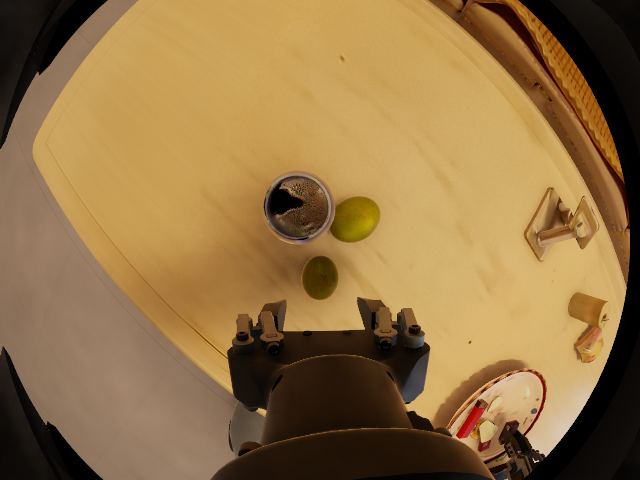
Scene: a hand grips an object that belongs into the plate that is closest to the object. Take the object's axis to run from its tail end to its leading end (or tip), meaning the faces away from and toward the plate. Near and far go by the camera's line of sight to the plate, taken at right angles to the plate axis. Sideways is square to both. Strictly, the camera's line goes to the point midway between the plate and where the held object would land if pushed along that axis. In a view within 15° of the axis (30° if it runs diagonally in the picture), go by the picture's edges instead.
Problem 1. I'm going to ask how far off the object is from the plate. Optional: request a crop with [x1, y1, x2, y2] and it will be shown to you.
[400, 270, 610, 480]
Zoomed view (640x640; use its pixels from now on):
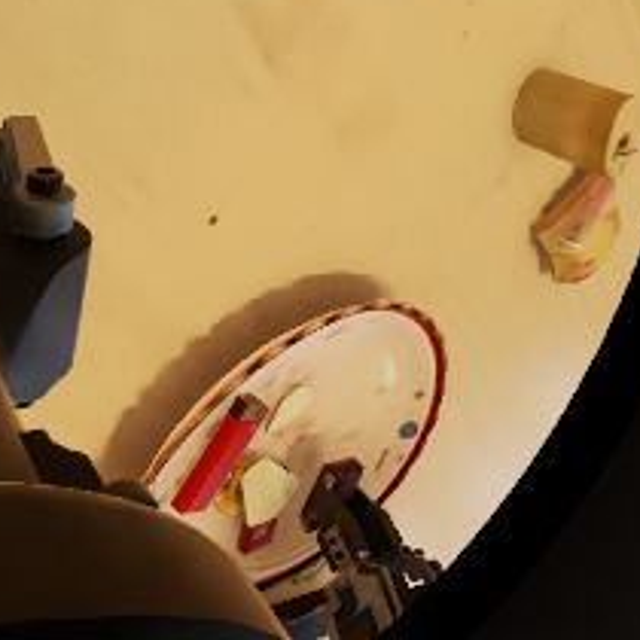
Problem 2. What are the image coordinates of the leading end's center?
(327, 488)
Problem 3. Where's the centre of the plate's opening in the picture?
(298, 473)
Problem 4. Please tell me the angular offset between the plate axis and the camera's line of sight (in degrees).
57°
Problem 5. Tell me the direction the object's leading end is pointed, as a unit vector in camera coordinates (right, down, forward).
[-0.02, -0.09, 1.00]
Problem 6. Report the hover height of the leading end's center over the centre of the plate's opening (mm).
5 mm
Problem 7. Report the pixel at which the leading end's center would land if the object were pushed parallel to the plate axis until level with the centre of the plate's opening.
(322, 484)
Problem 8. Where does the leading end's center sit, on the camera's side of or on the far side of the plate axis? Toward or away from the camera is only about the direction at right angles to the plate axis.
Far side
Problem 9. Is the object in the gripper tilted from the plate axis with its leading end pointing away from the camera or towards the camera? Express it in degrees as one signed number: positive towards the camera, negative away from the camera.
0
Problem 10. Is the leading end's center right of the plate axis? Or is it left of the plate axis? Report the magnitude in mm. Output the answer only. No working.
Right, 6 mm
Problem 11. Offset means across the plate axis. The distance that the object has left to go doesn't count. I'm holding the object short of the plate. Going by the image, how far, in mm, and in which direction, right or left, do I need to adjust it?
6 mm, left
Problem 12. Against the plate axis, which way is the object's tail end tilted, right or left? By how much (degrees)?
0°
